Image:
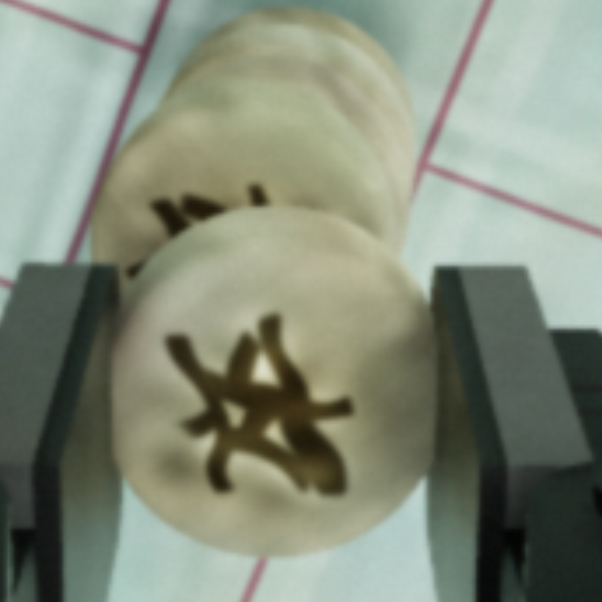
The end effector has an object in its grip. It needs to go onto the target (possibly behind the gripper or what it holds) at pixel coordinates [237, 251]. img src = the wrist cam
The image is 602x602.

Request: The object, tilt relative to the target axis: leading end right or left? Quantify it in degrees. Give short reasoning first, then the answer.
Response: Leading end at (275, 355)
10 mm back along its center line: (274, 409)
If it were straight, that would be at (261, 407)
The difference has a component of 13.3 px right
At about 13.99 px/mm, that's 13.3 / 13.99 = 1.0 mm
Its back end leans asin(1.0 / 10) = 6° that way, so its leading end points left
Answer: Left, 6 degrees
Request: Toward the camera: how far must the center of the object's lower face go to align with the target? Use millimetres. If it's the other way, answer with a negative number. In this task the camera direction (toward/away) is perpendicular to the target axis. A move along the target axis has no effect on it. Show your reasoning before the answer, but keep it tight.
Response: Leading end at (275, 355), target at (237, 251)
Gap along the axis ≈ 13.9 mm
Pushed straight on, it lands at (291, 292)
Its miss has a component of 22.9 px away from the camera
Scale that way ≈ 11.43 px/mm
Offset = 22.9 / 11.43 = 2.0 mm
Answer: 2.0
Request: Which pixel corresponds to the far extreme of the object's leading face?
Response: (230, 498)
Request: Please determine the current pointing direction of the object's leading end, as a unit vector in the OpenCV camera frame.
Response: [-0.04, -0.30, 0.95]
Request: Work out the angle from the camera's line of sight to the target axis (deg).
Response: 20 degrees
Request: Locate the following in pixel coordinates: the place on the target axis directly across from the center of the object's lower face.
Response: (216, 311)
